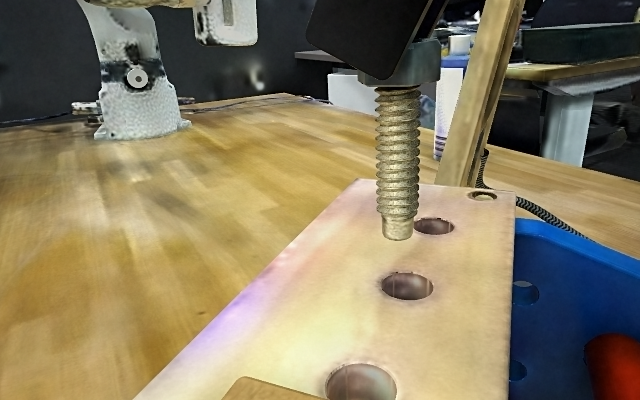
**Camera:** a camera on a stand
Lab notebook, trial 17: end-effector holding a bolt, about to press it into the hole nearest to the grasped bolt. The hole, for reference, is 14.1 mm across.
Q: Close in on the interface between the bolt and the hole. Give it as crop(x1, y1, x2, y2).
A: crop(250, 30, 570, 350)
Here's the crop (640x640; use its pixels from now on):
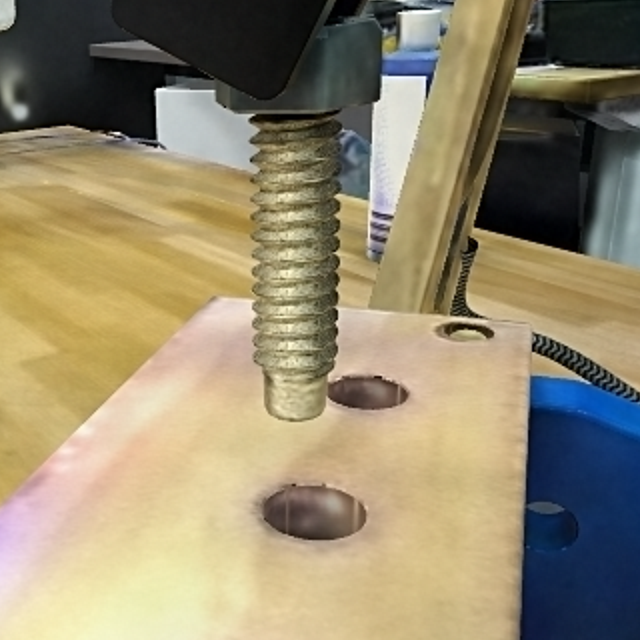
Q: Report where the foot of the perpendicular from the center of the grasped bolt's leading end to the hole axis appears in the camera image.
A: (316, 426)
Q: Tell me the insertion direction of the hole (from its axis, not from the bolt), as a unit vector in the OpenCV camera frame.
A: [0.05, 0.93, 0.37]
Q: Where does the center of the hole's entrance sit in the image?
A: (314, 509)
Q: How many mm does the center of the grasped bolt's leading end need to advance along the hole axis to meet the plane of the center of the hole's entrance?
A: 12.9 mm
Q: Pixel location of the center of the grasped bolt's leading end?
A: (294, 410)
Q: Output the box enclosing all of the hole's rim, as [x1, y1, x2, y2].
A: [263, 483, 367, 539]
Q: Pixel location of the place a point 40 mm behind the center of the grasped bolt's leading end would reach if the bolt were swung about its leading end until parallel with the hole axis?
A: (298, 116)
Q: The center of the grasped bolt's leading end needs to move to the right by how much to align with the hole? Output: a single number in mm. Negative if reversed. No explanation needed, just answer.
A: 2.9
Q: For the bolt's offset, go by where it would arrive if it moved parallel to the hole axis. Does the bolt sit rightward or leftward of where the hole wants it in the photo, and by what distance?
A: Leftward, 2.9 mm
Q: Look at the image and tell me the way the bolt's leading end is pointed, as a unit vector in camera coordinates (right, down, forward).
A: [0.06, 0.93, 0.37]
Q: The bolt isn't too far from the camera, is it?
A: Yes, it is.
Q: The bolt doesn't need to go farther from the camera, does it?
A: No, it doesn't.
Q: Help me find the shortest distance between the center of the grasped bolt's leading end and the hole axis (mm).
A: 5.6 mm
